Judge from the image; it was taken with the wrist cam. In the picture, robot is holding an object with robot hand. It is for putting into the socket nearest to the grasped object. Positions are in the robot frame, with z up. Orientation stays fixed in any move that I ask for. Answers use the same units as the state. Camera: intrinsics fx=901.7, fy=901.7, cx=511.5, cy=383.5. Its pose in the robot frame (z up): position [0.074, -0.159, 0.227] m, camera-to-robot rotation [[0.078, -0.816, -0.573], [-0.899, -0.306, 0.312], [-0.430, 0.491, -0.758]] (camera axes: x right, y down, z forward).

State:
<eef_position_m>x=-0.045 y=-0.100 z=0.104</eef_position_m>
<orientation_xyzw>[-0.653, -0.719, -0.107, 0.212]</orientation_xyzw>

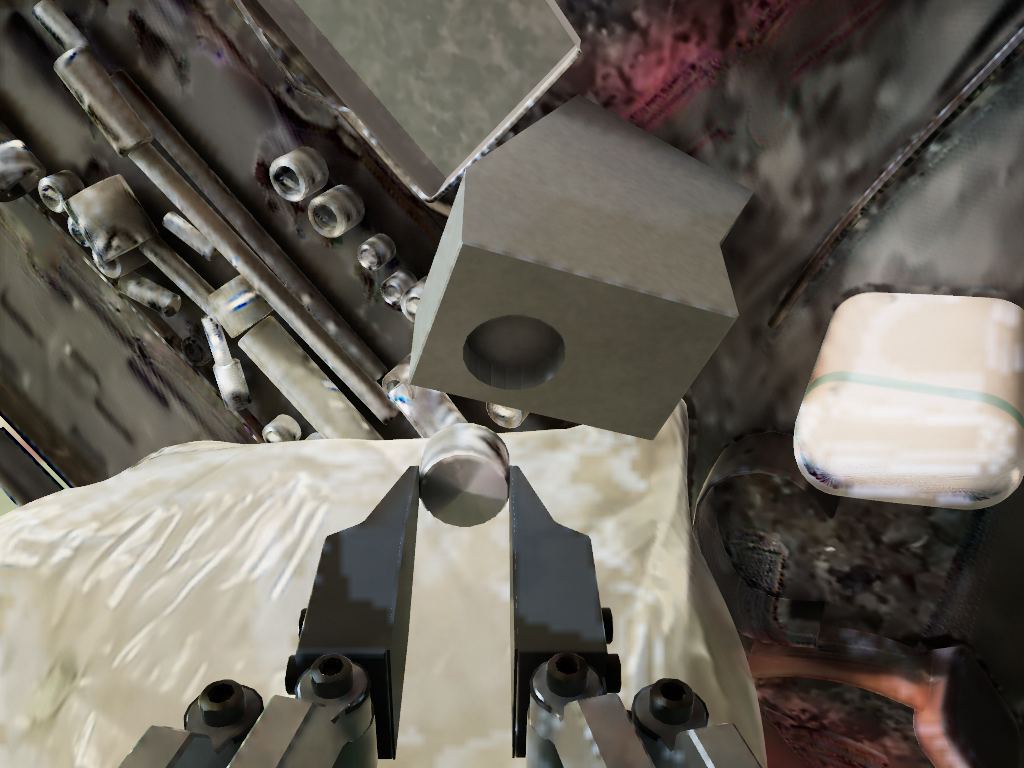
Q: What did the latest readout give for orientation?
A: [-0.653, -0.719, -0.107, 0.212]
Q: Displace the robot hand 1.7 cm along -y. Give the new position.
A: x=-0.045 y=-0.117 z=0.104
